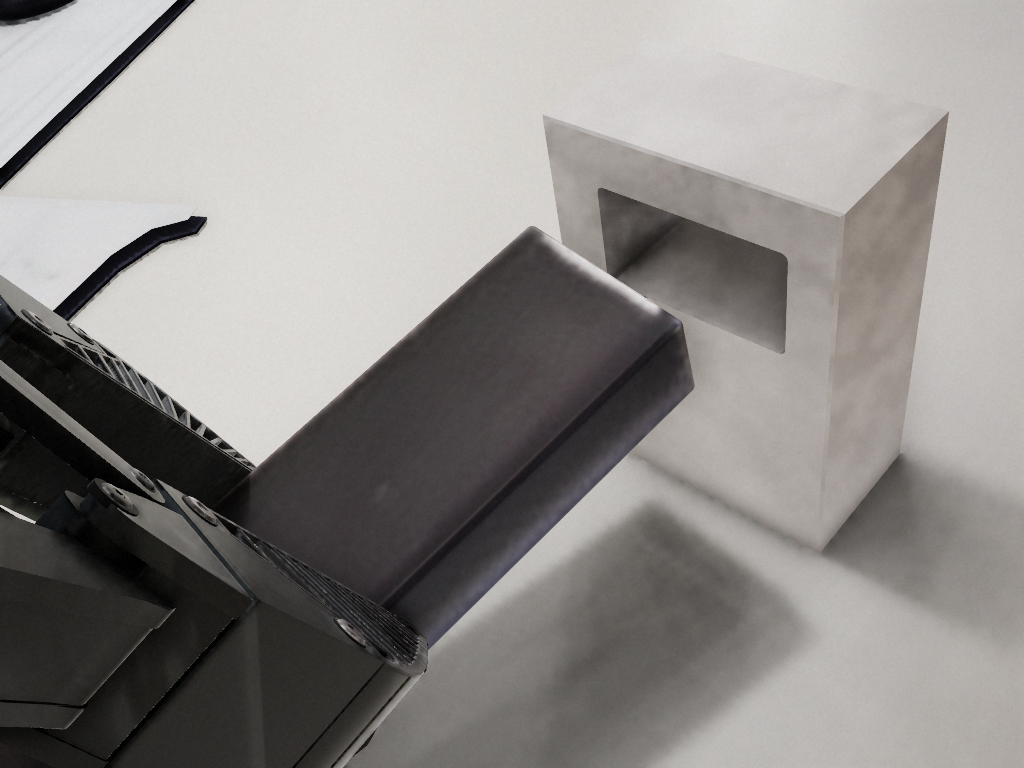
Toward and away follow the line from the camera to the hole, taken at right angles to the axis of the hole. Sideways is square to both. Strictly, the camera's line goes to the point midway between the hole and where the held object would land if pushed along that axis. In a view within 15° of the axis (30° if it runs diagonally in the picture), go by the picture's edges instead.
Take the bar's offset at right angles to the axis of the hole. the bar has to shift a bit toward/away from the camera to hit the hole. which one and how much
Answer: toward, 9.2 mm

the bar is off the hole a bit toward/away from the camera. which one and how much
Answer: away, 9.2 mm

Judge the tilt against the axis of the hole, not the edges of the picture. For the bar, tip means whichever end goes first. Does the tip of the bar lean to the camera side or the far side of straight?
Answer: It leans to the camera side, by 14°.

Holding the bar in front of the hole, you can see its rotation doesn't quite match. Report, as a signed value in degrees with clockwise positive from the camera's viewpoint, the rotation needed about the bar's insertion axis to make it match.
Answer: -4 degrees
